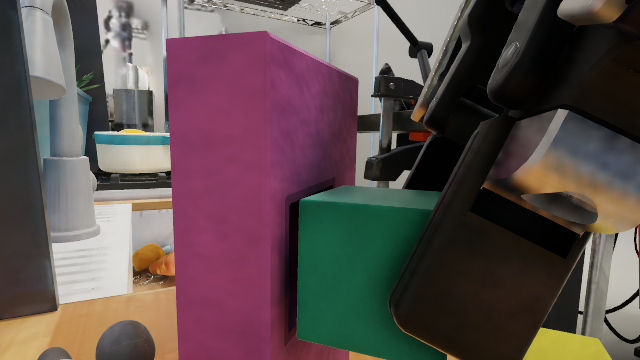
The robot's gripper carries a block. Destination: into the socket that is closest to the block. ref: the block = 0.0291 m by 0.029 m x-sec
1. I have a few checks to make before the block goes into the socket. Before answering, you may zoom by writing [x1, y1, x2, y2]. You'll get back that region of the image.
[200, 80, 480, 360]
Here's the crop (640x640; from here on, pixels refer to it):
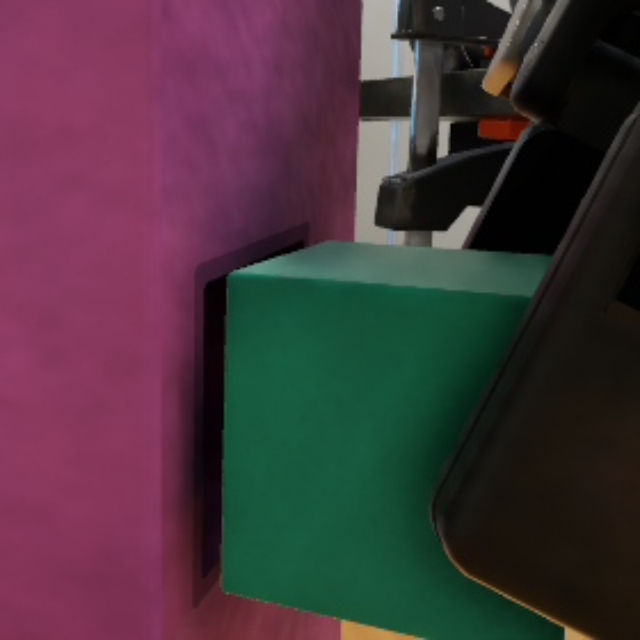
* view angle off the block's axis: 71°
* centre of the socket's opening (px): (259, 388)
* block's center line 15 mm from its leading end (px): (423, 411)
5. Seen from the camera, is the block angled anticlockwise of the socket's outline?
No
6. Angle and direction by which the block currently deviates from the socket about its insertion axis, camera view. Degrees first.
3° clockwise
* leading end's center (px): (279, 392)
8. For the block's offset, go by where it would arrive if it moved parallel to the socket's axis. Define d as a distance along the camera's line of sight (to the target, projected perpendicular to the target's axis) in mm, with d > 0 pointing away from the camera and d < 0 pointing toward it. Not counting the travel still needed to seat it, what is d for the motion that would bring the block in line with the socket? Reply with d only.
7.3
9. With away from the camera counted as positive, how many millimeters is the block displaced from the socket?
-7.3 mm
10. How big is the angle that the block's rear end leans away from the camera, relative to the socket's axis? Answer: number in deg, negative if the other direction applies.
-1
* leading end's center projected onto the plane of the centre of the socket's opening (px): (236, 386)
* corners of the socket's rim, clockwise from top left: (204, 283), (304, 238), (298, 462), (201, 581)
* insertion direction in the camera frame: [-0.94, -0.07, 0.34]
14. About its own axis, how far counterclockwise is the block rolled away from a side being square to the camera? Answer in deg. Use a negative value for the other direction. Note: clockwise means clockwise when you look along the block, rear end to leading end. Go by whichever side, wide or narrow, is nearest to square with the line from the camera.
18
